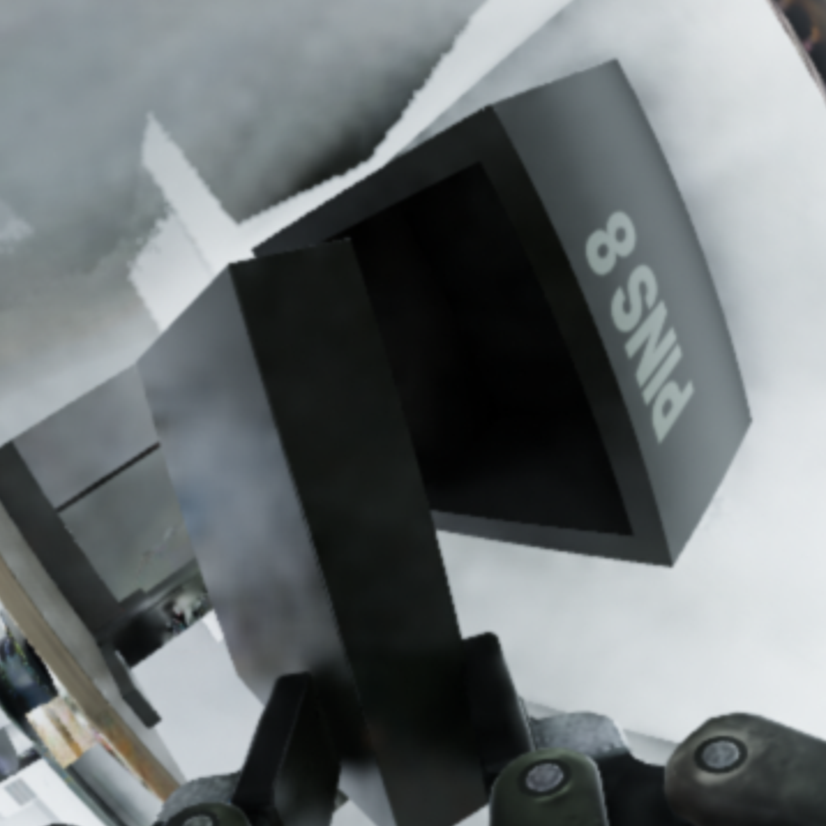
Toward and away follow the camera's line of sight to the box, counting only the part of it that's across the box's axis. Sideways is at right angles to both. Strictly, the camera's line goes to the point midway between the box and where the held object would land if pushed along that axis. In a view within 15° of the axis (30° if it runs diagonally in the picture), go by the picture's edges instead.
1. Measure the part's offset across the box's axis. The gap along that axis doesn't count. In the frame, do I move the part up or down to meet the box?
up

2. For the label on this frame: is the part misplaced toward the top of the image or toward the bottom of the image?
Bottom

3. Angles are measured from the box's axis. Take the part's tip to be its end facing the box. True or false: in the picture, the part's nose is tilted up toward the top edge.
False

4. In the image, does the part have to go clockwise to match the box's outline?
Yes.

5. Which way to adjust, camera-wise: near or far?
Near.
